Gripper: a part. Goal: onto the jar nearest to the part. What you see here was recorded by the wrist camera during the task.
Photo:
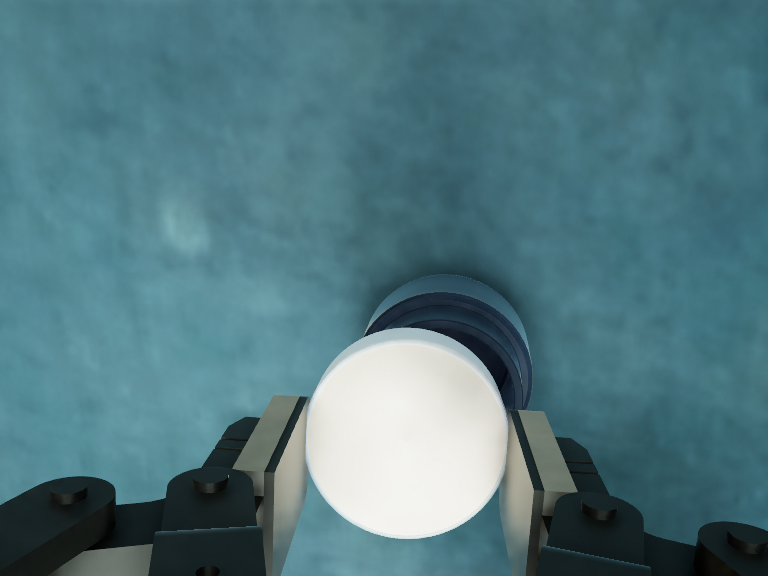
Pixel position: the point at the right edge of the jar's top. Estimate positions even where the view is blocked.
(522, 412)

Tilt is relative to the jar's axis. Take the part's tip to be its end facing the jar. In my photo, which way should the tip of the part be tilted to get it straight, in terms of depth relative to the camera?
Toward the camera

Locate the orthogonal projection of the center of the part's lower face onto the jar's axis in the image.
(437, 418)

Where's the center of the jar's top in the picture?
(439, 398)

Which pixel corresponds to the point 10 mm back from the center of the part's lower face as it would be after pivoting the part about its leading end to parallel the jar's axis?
(402, 444)

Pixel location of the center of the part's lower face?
(407, 422)

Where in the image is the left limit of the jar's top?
(358, 384)

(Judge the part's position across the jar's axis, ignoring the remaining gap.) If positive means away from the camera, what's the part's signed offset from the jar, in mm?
+2.1 mm

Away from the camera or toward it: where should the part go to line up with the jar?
Toward it

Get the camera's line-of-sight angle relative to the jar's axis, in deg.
23

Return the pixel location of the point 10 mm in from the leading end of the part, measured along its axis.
(406, 438)

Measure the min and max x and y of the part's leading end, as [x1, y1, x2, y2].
[311, 327, 504, 514]

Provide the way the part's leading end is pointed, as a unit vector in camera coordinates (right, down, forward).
[0.05, -0.14, 0.99]

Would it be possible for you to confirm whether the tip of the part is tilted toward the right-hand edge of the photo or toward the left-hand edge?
It is tilted toward the left-hand edge.

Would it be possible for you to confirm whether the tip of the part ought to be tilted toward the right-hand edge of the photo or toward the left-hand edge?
It ought to be tilted toward the right-hand edge.

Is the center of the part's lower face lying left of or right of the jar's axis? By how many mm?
6.0 mm left

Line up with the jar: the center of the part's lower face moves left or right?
Right
